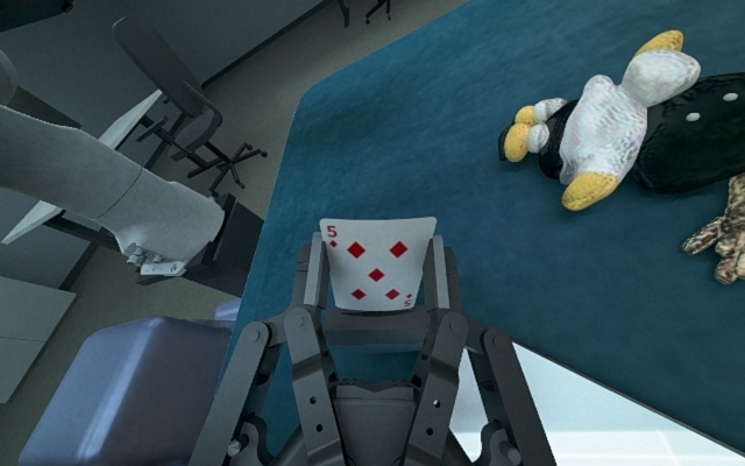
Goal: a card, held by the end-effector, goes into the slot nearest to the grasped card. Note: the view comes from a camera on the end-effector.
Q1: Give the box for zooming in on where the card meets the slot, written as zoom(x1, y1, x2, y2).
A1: zoom(300, 190, 480, 370)
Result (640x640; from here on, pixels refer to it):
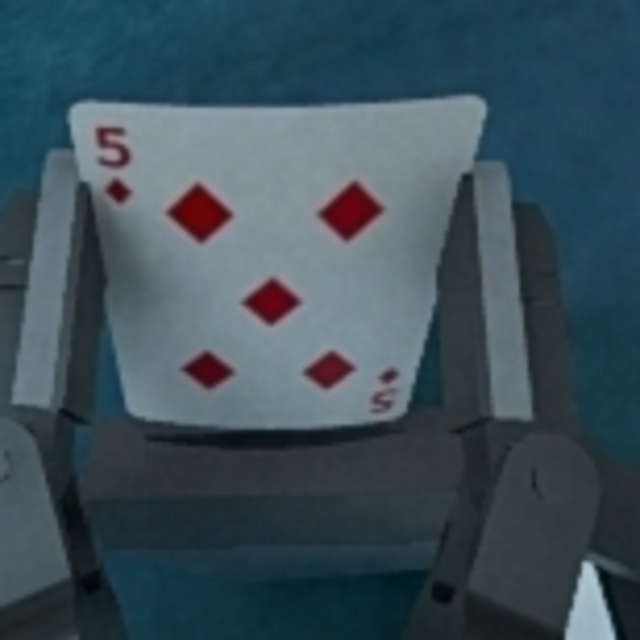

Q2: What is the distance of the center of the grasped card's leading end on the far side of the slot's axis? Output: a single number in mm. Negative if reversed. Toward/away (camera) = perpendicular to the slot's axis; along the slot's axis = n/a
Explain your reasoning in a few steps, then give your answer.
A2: Leading end at [266, 422], slot at [275, 440]
Gap along the axis ≈ 12.4 mm
Pushed straight in, it lands at [269, 450]
Its miss has a component of 9.0 px to the near side
Scale that way ≈ 4.5 px/mm
Offset = 9.0 / 4.5 = 2.0 mm
Answer: -2.0

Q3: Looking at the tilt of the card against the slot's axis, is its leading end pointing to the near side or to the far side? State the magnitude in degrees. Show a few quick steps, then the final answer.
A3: If it were straight, the card would be seen about 27° from end-on
It's seen about 27° from end-on
Its tail end leans 27 - 27 = 0°
Answer: 0 degrees
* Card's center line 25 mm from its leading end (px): [269, 355]
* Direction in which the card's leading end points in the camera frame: [-0.01, 0.70, 0.71]
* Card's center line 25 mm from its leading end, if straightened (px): [259, 357]
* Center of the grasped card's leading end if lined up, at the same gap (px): [272, 412]
